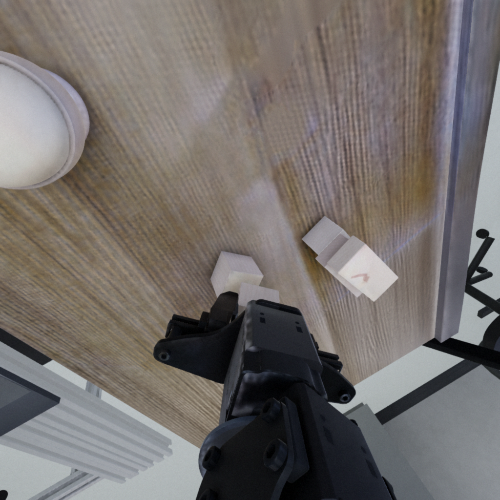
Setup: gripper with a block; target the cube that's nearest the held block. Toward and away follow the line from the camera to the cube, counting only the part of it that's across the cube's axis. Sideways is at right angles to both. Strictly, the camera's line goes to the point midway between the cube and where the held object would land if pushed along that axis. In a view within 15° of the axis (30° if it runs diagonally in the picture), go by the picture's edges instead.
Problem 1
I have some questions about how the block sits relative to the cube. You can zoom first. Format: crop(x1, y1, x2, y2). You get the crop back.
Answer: crop(210, 250, 310, 350)
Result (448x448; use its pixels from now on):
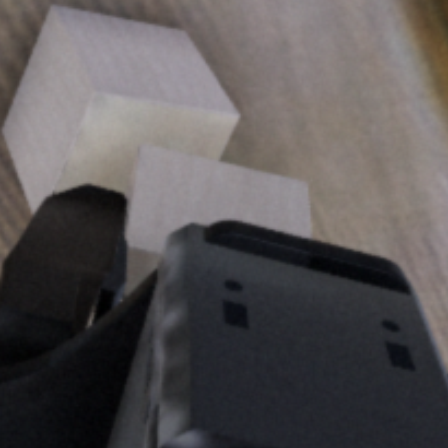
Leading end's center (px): [203, 228]

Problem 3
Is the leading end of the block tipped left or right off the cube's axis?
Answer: Right

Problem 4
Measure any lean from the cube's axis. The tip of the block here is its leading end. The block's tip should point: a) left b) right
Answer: a

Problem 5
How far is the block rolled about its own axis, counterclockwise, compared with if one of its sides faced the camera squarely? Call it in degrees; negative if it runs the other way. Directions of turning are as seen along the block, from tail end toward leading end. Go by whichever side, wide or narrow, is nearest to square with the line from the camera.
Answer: -11.0
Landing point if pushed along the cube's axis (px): [175, 175]
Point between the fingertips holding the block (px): [198, 278]
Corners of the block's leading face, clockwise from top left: [140, 139], [308, 180], [262, 311], [103, 274]

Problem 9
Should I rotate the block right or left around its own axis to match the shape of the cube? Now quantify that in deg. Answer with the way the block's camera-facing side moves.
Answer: Right, 8.9 degrees

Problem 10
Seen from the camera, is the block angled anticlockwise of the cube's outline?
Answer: Yes
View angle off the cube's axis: 42.6 degrees

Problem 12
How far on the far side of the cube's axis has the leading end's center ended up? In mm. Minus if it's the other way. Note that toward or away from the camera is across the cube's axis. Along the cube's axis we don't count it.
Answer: 4.6

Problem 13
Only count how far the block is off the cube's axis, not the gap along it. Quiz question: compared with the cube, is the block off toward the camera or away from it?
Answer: Away from it

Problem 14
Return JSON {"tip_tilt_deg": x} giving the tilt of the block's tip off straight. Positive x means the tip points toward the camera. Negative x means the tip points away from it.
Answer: {"tip_tilt_deg": -13.8}

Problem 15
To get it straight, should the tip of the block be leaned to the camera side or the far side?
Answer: Lean it 13.8° to the camera side.
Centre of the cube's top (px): [140, 172]
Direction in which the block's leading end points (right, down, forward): [0.06, -0.44, 0.90]
